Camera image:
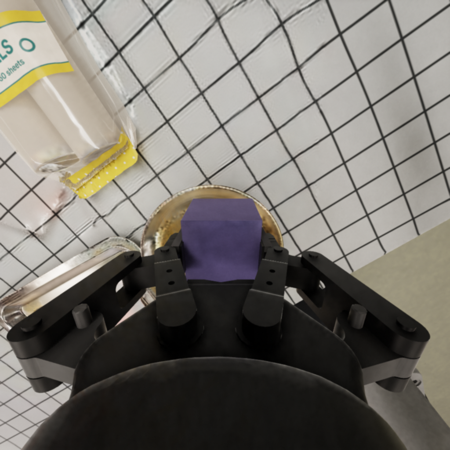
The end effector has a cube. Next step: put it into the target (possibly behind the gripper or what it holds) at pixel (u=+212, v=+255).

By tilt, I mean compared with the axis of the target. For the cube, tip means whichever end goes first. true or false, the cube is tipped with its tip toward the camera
true

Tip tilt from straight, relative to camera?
4° toward the camera.

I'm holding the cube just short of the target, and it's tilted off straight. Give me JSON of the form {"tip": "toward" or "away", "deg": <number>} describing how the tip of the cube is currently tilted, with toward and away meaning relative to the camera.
{"tip": "toward", "deg": 4}

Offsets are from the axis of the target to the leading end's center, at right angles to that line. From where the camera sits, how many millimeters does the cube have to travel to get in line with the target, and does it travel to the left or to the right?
6 mm, to the left

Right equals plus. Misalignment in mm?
6 mm

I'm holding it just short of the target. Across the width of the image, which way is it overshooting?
To the right.

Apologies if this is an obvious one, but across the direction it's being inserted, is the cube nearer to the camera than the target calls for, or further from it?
nearer

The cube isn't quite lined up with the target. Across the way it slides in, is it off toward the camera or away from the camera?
toward
